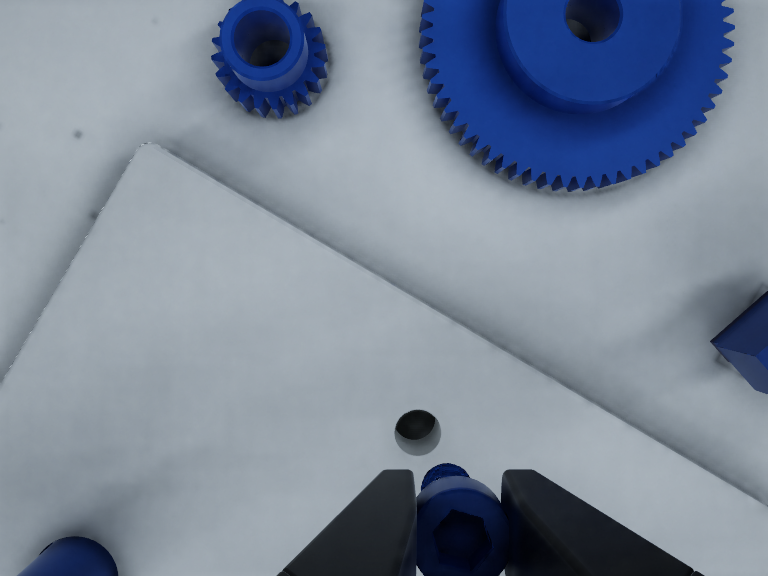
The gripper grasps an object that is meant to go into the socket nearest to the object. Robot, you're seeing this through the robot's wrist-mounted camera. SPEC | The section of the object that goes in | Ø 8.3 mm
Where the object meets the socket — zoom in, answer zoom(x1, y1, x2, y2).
zoom(310, 326, 560, 576)
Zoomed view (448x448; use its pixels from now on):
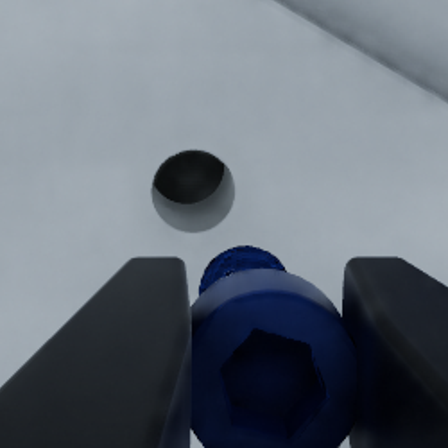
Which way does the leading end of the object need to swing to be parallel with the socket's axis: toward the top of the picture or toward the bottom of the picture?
up
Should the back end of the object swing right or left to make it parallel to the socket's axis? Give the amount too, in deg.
right, 1.3 degrees
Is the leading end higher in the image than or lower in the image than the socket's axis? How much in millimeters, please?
lower, 2.5 mm
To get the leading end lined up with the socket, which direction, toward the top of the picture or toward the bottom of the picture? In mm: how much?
up, 2.5 mm
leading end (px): (244,290)
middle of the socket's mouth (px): (193,191)
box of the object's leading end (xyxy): [198, 243, 291, 337]
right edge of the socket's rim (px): (234,191)
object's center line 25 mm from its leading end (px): (268,368)
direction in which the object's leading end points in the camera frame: [0.01, 0.02, 1.00]
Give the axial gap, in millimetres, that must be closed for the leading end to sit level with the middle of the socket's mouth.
Hard to tell from nearly end-on: roughly 23 to 41 mm. A look from the side would settle it.
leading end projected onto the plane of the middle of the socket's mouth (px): (219,213)
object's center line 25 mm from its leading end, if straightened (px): (275,386)
